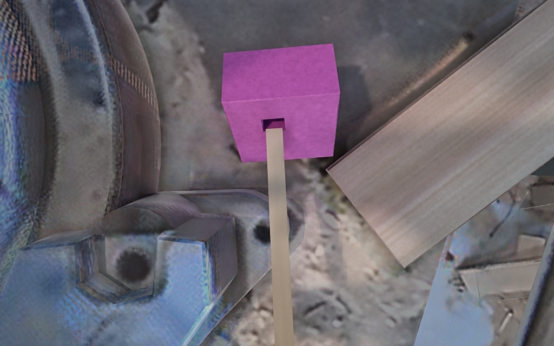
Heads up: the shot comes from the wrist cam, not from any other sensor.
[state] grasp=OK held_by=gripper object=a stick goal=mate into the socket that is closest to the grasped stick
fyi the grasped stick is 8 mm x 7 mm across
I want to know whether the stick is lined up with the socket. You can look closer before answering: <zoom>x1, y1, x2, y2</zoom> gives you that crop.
<zoom>220, 90, 330, 200</zoom>
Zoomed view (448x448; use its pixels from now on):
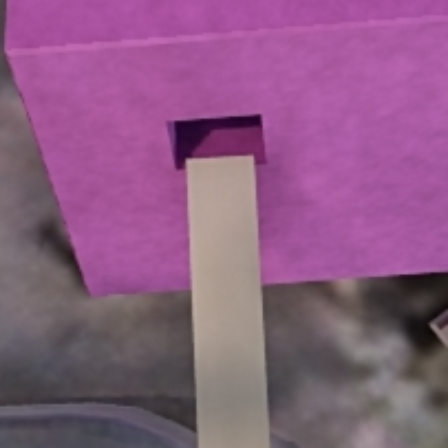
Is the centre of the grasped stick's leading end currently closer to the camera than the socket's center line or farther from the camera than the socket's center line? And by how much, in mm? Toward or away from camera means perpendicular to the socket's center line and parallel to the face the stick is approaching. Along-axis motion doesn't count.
Farther, 1.8 mm
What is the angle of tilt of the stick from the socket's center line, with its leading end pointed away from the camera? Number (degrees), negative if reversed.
-12
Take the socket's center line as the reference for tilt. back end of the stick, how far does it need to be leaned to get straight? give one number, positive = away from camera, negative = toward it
-12°
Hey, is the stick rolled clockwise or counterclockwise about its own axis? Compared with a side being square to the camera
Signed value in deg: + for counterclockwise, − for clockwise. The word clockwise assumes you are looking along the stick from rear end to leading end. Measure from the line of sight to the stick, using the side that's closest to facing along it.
2
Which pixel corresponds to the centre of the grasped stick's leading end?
[221, 168]
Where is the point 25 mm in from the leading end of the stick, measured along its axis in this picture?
[231, 368]
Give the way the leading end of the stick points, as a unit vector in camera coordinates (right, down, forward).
[-0.05, -0.96, 0.27]
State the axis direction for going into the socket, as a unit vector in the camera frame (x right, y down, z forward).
[-0.03, -0.88, 0.47]
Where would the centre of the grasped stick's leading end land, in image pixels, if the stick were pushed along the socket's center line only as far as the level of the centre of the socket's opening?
[220, 151]
